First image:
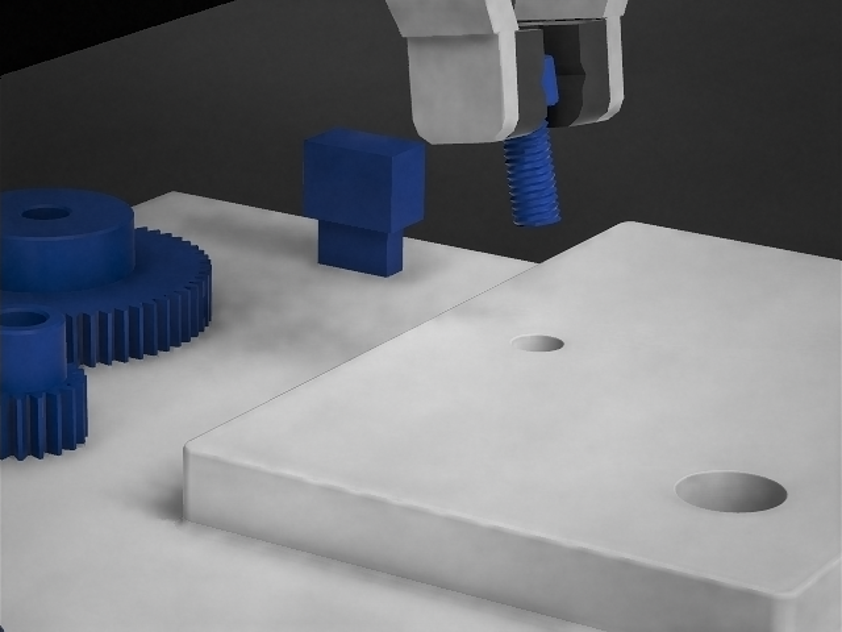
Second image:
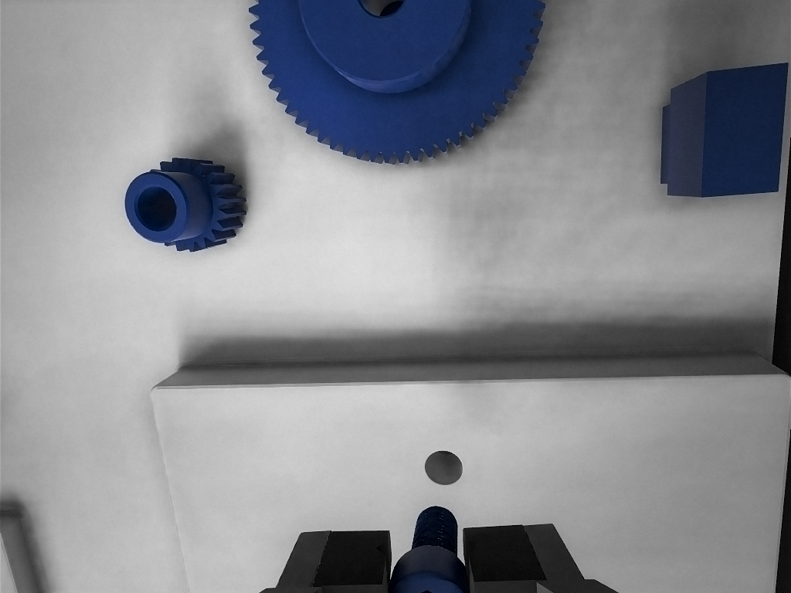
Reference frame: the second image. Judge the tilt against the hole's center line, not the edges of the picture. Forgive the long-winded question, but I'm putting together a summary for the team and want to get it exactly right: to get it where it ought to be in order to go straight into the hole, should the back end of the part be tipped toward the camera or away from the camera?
Away
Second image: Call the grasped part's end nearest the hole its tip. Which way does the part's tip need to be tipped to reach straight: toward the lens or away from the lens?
Toward the lens, by 12°.
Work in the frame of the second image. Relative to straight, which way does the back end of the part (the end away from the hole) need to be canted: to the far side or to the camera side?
Far side
